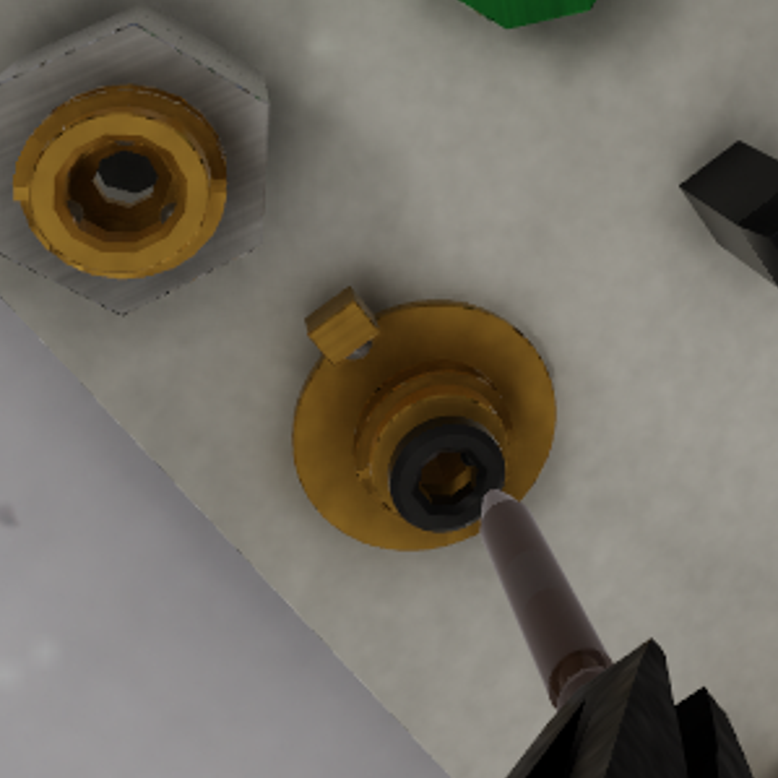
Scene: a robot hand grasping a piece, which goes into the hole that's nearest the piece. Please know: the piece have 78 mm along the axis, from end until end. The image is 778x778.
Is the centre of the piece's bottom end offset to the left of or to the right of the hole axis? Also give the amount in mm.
right, 5.0 mm
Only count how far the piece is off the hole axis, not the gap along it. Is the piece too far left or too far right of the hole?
right
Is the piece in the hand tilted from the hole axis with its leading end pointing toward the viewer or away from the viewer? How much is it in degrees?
away, 5 degrees
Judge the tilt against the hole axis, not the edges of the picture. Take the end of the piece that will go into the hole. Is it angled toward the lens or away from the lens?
Away from the lens
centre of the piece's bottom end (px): [494, 499]
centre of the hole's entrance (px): [449, 481]
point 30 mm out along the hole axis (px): [485, 575]
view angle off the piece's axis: 22 degrees
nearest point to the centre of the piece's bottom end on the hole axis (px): [459, 507]
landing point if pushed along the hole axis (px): [482, 474]
